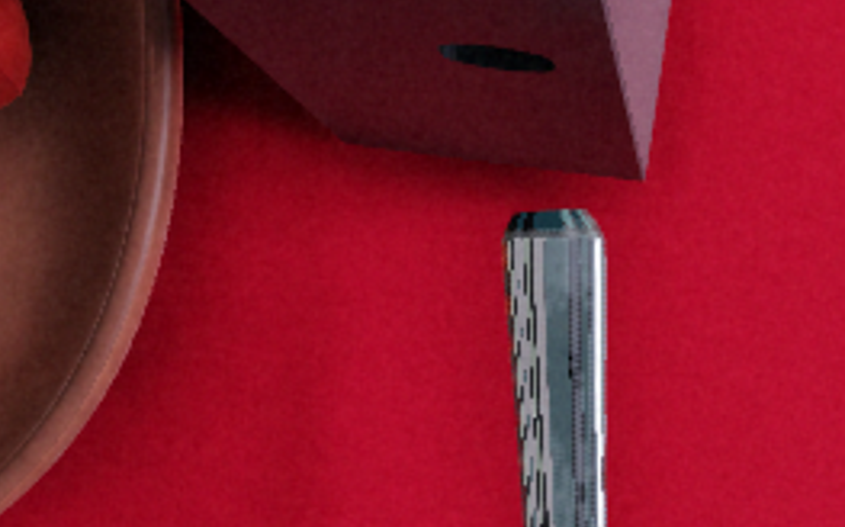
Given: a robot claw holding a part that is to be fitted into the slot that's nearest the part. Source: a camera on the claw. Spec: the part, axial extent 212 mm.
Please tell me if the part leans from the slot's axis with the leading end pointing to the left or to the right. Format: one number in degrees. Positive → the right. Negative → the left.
-10
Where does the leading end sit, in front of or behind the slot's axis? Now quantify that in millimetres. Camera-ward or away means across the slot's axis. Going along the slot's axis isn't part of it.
In front, 2.3 mm
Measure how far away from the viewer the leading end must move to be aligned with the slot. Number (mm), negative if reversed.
2.3
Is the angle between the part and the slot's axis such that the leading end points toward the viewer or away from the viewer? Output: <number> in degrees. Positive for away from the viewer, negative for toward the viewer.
-3
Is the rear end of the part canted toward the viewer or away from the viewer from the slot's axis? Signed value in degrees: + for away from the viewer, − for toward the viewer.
3
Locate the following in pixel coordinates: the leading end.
(551, 212)
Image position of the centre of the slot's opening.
(496, 58)
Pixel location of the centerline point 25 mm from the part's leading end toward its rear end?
(559, 473)
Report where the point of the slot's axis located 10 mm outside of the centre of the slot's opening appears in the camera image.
(485, 177)
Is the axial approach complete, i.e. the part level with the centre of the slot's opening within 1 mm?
No
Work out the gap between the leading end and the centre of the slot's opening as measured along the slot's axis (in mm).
12.5 mm
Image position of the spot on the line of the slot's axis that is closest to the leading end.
(483, 205)
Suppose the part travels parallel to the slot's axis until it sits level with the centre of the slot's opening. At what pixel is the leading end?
(568, 63)
